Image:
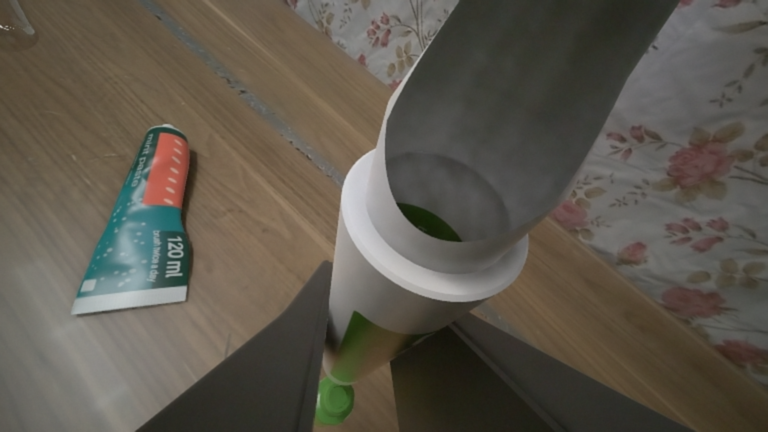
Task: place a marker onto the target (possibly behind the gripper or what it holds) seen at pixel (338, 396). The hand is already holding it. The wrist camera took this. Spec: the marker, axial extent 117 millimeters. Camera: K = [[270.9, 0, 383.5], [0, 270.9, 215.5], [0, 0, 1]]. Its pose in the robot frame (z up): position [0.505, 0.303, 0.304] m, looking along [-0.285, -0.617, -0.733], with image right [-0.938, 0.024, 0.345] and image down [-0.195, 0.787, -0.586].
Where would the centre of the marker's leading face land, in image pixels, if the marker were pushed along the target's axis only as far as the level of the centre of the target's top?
(339, 364)

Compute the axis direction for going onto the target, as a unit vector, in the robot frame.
[0.00, 0.00, -1.00]

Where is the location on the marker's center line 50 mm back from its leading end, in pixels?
(367, 322)

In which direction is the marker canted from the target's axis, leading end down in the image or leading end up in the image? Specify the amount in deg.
up, 3°

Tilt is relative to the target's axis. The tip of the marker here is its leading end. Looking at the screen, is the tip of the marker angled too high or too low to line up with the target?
Too high

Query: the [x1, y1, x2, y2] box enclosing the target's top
[324, 380, 351, 414]

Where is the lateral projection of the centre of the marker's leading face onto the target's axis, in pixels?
(346, 393)

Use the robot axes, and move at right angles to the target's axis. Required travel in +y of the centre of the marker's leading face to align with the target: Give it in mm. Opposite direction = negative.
11

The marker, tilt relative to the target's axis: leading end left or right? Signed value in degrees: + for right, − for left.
9

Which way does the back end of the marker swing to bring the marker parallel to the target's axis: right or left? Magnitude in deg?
right, 9°

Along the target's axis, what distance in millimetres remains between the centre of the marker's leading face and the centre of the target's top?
Can't tell exactly from nearly end-on: probably 6 to 19 mm. A side view would help.

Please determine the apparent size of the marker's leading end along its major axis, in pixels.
53 px

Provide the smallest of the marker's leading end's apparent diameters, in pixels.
47 px

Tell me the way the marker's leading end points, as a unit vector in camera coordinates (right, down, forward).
[-0.20, 0.57, 0.80]

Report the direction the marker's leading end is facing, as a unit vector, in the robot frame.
[-0.15, -0.05, -0.99]

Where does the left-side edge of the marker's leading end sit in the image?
(322, 356)

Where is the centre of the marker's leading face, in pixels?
(346, 357)

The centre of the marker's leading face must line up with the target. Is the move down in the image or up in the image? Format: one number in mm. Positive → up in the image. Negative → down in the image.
-11

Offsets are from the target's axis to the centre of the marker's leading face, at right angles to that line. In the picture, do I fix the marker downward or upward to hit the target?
Fix it downward in the picture.

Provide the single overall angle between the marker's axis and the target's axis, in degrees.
9°
